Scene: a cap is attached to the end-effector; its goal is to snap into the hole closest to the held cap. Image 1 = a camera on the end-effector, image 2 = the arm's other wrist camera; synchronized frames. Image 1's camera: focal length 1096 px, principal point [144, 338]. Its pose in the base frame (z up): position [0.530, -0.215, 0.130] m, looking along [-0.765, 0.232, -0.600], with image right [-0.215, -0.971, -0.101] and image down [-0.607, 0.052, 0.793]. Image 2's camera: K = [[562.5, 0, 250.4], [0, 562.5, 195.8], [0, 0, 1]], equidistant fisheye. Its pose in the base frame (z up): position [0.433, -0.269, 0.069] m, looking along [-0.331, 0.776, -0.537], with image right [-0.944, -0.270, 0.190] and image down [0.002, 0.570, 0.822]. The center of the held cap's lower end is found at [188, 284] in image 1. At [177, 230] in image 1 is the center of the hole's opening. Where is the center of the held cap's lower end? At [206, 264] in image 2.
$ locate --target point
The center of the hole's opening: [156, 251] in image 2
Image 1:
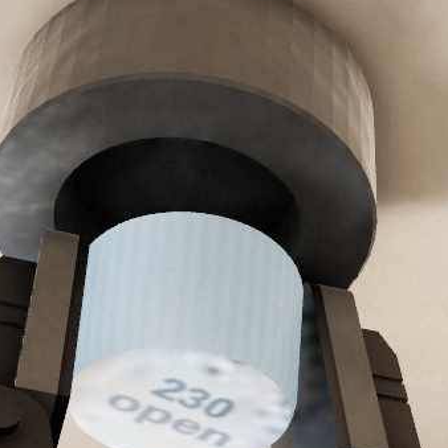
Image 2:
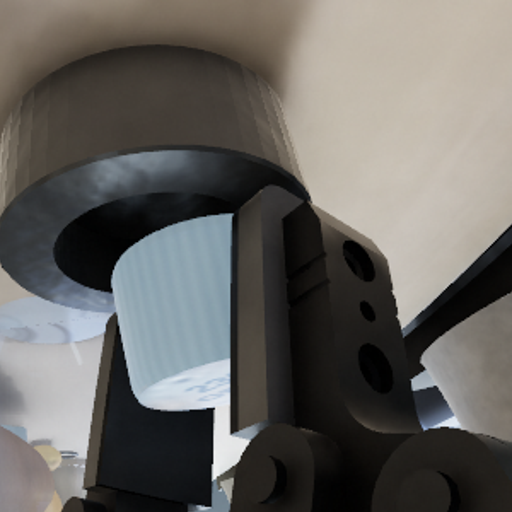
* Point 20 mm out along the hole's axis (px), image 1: [164, 339]
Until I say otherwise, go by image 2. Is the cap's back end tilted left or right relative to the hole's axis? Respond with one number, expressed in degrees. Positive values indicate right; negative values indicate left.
3
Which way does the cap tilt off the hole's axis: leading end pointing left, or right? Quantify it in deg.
Left, 3°
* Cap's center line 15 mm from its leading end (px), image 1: [181, 367]
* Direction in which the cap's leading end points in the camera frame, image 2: [-0.23, -0.82, 0.52]
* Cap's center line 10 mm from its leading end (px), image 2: [218, 315]
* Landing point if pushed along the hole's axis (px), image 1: [190, 268]
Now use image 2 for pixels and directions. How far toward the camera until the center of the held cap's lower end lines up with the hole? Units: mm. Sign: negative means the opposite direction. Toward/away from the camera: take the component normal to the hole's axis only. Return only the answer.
1.7
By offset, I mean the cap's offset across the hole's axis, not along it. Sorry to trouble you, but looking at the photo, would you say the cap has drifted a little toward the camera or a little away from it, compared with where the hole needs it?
away
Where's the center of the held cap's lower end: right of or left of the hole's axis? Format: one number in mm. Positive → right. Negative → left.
8.4
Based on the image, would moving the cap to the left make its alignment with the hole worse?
No
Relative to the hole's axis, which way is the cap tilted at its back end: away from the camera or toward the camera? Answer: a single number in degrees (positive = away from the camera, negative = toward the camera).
1
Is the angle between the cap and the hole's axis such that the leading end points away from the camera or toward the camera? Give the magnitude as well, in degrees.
Toward, 1°
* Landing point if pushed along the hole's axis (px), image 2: [203, 249]
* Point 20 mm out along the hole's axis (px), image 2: [171, 359]
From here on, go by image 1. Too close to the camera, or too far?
Too far.
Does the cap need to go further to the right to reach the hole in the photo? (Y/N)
N
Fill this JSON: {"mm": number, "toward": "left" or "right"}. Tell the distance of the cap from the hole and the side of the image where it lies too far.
{"mm": 2.5, "toward": "right"}
